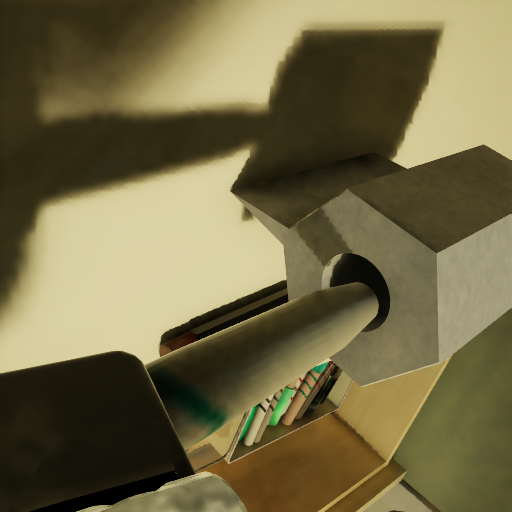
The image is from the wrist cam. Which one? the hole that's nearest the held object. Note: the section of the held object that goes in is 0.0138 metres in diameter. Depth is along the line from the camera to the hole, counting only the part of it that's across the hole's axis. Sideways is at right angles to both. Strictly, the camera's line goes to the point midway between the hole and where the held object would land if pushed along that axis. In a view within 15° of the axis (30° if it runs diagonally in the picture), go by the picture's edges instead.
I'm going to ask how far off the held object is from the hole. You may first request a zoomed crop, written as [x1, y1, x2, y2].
[180, 202, 490, 512]
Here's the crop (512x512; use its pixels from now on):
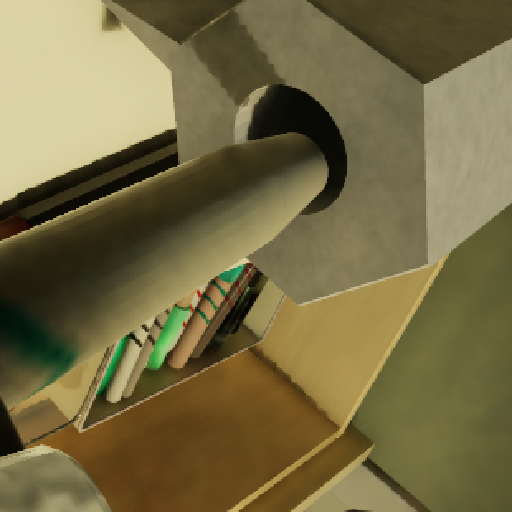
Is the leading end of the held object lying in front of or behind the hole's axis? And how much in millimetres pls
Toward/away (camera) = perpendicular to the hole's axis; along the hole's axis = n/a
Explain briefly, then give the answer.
Leading end at [300, 164], hole at [287, 150]
Gap along the axis ≈ 1.8 mm
Pushed straight in, it lands at [309, 159]
Its miss has a component of 13.9 px toward the viewer
Scale that way ≈ 5.97 px/mm
Offset = 13.9 / 5.97 = 2.3 mm
=> In front, 2.3 mm
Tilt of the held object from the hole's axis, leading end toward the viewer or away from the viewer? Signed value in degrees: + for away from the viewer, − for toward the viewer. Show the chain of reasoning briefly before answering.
If it were straight, the held object would be seen about 41° from end-on
It's seen about 41° from end-on
Its tail end leans 41 - 41 = 0°
=> 0
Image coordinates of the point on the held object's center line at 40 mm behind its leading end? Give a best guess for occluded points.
[64, 290]
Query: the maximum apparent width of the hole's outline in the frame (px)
137 px
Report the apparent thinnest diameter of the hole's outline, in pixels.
103 px
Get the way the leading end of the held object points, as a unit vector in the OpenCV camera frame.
[0.70, -0.26, 0.66]
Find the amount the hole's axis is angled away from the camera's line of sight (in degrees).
41°
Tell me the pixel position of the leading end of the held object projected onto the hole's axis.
[279, 154]
